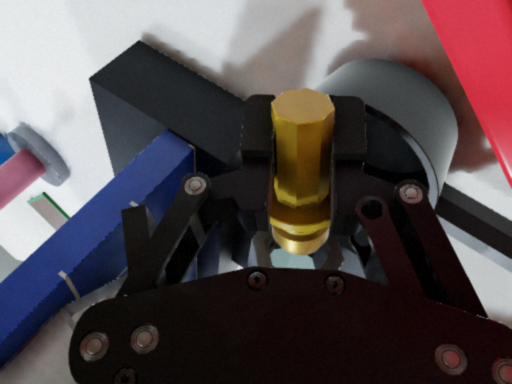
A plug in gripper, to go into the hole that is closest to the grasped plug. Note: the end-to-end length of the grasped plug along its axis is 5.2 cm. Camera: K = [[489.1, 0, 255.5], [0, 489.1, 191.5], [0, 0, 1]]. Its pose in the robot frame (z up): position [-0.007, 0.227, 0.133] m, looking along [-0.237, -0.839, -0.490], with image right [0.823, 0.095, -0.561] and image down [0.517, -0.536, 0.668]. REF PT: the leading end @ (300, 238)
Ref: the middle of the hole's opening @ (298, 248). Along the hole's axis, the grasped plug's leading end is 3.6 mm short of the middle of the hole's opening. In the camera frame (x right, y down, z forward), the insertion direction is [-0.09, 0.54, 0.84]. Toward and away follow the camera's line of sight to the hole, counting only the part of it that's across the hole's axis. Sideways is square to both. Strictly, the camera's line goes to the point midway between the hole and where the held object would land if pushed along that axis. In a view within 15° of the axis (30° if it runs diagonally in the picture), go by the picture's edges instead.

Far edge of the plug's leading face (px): (307, 220)
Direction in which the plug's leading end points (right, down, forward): [0.05, 0.71, 0.70]
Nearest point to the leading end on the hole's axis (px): (300, 243)
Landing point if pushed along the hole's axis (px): (298, 243)
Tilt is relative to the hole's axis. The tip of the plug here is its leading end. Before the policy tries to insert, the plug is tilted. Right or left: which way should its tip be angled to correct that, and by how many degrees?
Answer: Left, 12.4 degrees
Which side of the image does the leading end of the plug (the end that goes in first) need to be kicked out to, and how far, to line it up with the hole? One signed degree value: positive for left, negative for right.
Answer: 12.4°
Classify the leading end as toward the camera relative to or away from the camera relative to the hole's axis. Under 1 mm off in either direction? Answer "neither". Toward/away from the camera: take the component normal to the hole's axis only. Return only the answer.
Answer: Away
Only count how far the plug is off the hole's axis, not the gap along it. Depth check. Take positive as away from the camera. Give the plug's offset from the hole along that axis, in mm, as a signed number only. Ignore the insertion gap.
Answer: +1.9
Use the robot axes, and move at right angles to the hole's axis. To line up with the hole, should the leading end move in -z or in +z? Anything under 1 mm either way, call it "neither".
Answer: +z
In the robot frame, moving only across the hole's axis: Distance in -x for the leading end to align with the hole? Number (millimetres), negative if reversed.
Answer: -1.1
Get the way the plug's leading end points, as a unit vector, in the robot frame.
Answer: [0.25, -0.96, 0.10]
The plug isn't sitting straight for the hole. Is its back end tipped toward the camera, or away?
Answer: Away
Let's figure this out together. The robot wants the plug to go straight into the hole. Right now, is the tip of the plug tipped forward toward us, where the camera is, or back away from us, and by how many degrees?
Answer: Forward toward us, 9.2 degrees.
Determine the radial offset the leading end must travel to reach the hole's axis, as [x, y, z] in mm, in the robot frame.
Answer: [1.1, 0.0, 1.7]
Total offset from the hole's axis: 2.1 mm
